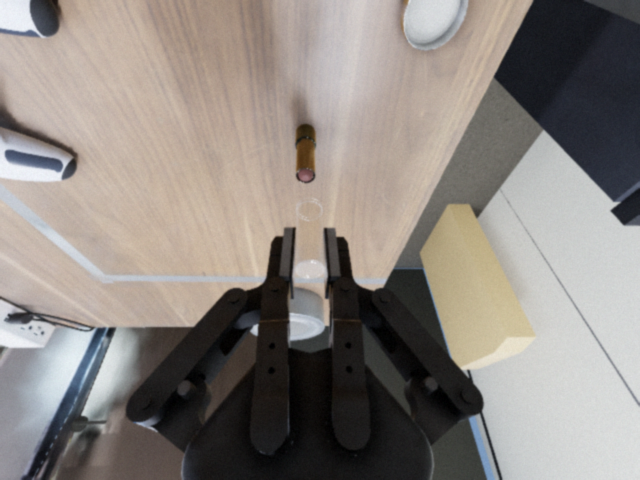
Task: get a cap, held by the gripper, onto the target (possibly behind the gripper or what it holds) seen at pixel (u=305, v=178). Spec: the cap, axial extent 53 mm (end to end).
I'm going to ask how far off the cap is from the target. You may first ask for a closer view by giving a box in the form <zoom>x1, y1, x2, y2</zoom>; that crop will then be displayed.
<zoom>250, 150, 350, 250</zoom>
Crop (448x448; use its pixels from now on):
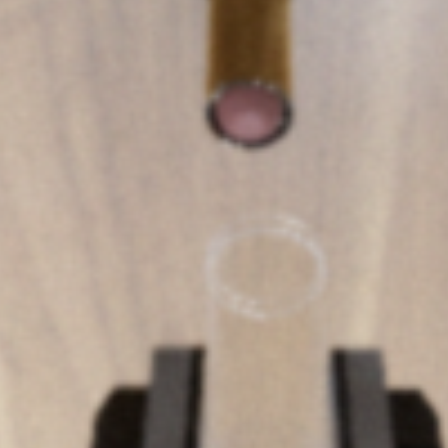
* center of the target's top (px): (249, 127)
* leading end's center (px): (265, 260)
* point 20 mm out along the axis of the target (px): (249, 209)
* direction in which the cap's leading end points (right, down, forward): [-0.03, -0.74, 0.67]
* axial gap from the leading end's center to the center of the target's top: 31.3 mm
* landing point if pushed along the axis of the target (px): (263, 127)

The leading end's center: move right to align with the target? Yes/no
no

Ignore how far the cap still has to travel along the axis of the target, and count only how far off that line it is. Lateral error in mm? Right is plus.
2.4 mm

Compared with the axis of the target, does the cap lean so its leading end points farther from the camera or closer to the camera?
farther

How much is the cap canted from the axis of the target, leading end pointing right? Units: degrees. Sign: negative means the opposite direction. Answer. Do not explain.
0

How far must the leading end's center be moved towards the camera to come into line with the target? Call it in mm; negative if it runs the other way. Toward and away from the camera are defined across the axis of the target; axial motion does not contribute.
-0.1
